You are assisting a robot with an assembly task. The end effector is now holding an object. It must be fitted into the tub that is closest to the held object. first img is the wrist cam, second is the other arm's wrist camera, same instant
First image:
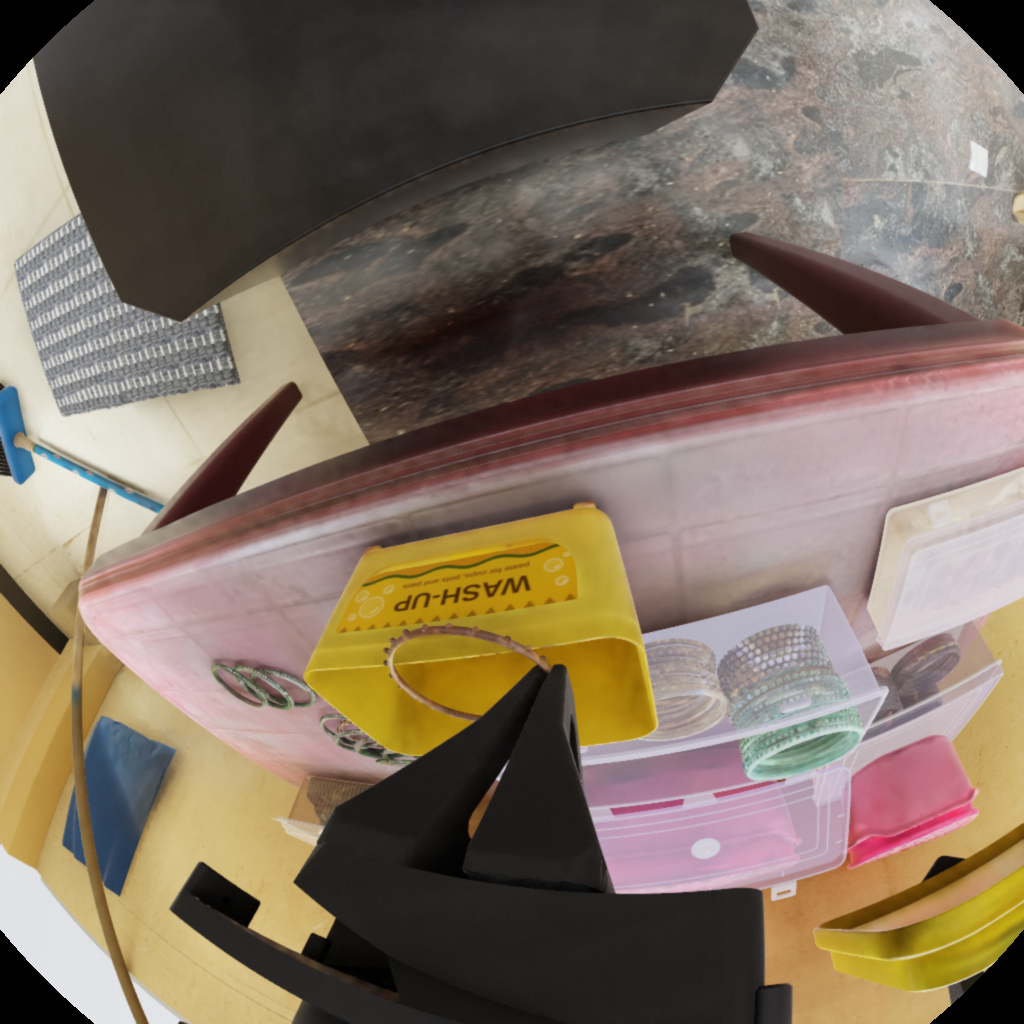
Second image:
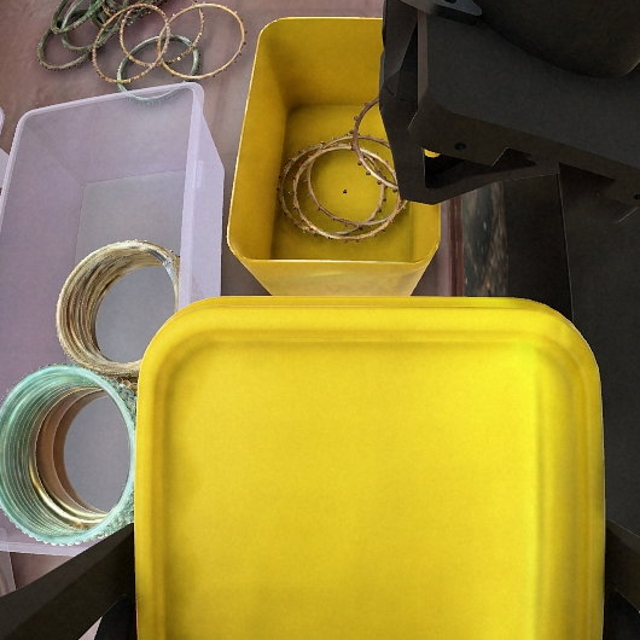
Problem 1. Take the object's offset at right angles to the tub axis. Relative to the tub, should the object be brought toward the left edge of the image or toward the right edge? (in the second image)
It should be brought toward the left edge.
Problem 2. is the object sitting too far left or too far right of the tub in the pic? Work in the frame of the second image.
too far right
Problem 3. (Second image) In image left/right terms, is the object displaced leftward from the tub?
No
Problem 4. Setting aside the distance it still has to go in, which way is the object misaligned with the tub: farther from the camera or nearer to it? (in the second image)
Nearer
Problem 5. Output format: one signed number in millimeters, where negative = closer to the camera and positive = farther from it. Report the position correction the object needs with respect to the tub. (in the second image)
8
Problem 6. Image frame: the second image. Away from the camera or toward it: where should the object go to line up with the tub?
Away from it
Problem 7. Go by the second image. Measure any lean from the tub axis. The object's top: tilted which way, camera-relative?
Away from the camera.
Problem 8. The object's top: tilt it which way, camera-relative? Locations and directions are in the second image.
Toward the camera.
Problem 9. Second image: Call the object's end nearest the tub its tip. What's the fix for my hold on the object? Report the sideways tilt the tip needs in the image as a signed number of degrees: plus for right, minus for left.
2.3°
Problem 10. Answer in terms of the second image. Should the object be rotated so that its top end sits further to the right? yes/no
no
